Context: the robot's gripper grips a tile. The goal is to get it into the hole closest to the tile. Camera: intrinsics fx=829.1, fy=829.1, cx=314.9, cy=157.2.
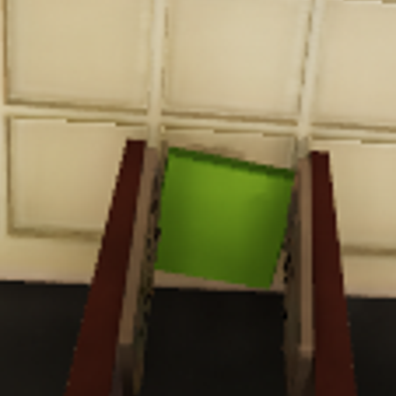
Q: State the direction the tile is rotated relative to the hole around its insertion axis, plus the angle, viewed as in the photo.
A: clockwise, 7.0°

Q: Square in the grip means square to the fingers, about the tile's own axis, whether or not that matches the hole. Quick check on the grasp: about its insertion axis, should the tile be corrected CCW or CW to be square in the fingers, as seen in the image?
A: CCW

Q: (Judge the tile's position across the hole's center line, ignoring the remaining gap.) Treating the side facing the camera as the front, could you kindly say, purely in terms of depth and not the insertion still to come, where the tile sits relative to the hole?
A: Behind it
